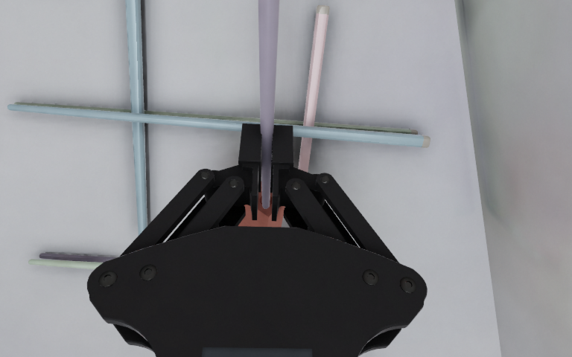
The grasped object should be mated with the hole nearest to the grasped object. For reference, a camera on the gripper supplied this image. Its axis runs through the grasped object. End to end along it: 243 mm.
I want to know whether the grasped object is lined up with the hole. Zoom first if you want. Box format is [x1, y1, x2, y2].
[210, 140, 310, 240]
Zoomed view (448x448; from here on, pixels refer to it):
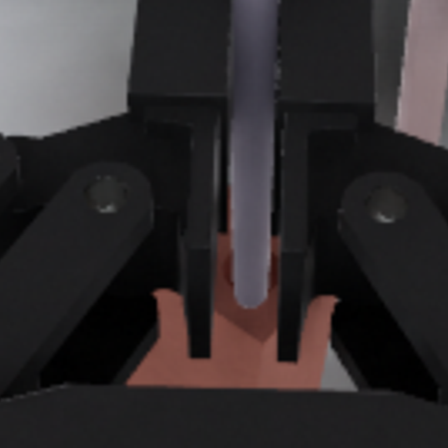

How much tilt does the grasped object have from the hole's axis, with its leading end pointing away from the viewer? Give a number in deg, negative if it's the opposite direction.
0

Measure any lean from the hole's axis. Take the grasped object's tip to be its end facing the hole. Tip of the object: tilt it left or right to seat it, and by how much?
Left by 4°

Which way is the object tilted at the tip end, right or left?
Right

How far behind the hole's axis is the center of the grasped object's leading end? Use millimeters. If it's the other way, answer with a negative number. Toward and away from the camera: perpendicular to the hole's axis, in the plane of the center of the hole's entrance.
-5

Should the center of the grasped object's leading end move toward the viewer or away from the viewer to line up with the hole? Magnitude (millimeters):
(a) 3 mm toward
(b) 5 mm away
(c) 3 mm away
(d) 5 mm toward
b
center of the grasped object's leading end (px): (250,299)
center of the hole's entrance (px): (252,269)
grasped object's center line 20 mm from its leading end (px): (252,183)
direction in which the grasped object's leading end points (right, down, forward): [-0.05, 0.63, 0.78]
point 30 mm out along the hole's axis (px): (275,89)
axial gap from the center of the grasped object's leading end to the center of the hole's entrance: 2 mm
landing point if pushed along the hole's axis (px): (249,309)
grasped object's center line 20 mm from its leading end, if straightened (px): (265,183)
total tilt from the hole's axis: 4 deg
